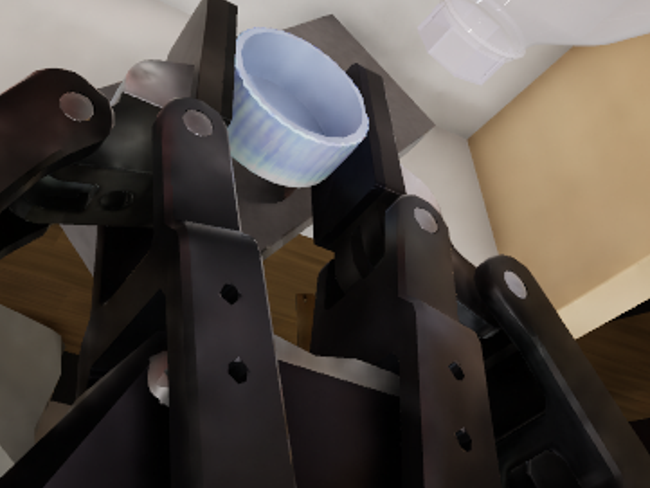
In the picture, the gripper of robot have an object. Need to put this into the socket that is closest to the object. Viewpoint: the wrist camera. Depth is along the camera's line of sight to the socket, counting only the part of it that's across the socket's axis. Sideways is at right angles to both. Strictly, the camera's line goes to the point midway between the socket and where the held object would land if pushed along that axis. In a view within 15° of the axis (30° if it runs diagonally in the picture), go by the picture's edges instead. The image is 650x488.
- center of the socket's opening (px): [245, 145]
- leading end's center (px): [267, 127]
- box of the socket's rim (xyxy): [185, 93, 301, 203]
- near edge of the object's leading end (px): [236, 165]
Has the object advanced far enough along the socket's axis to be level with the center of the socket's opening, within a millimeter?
no
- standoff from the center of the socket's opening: 26 mm
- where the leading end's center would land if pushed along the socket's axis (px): [212, 194]
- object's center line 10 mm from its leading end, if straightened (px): [290, 98]
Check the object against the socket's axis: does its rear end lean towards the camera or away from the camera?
away
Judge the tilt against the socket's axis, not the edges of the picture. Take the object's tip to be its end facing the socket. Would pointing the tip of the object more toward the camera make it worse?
Yes
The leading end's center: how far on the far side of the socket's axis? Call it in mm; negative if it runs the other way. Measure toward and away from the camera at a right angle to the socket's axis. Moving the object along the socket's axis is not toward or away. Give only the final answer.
-20
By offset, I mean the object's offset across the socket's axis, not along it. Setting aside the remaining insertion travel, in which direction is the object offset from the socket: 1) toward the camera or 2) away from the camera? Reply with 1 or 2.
1
